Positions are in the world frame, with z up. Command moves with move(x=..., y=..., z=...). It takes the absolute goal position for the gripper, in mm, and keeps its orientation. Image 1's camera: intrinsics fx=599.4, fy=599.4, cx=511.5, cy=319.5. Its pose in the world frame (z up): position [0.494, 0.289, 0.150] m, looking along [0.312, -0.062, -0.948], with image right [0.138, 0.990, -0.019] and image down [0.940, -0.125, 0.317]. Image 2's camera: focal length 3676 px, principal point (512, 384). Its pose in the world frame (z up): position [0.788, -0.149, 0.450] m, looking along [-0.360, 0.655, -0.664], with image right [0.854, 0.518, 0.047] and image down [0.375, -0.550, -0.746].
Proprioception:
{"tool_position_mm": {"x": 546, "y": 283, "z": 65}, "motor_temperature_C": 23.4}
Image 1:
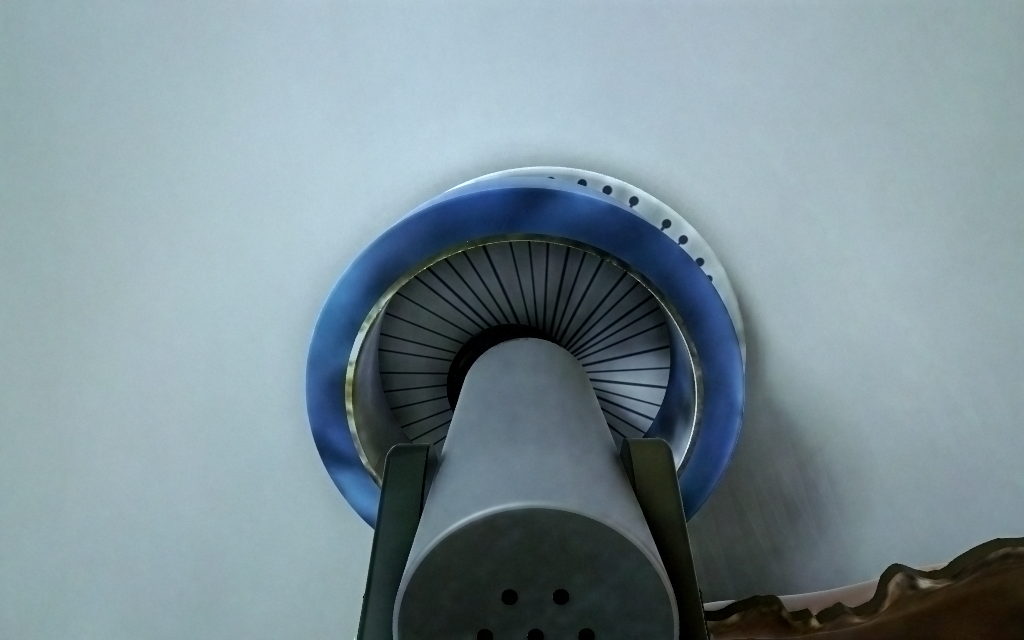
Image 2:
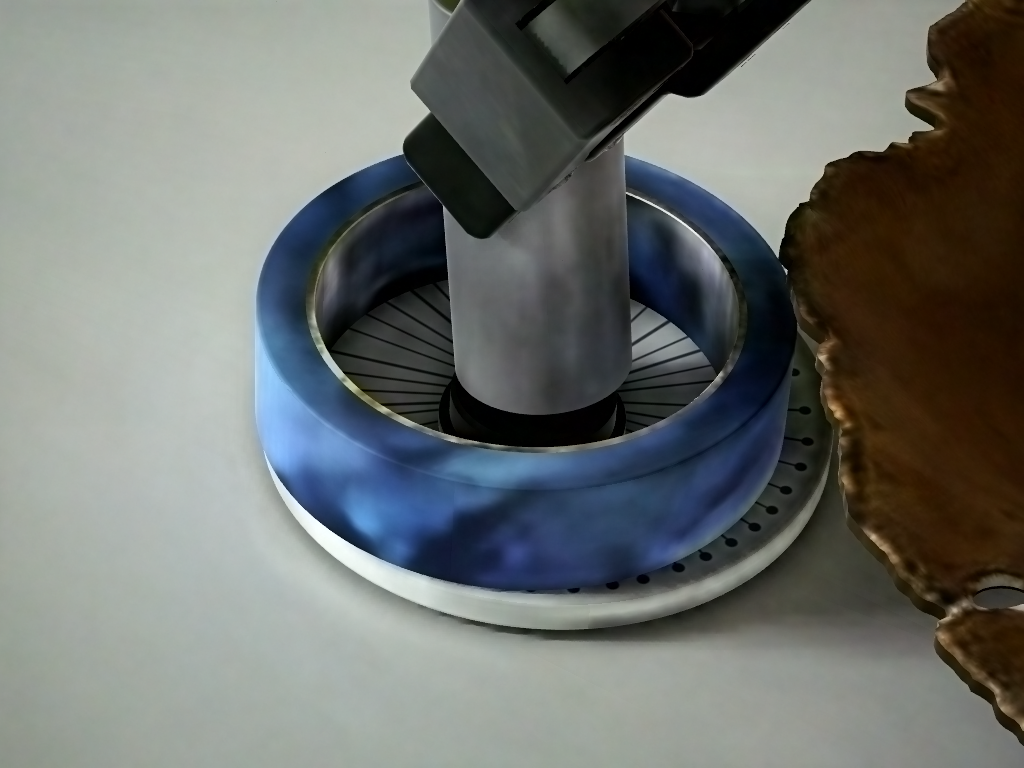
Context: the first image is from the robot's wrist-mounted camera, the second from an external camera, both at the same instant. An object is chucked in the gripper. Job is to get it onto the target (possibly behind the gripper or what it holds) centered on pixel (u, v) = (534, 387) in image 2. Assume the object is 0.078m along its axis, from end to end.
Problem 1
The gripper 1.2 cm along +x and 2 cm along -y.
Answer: move(x=558, y=263, z=65)
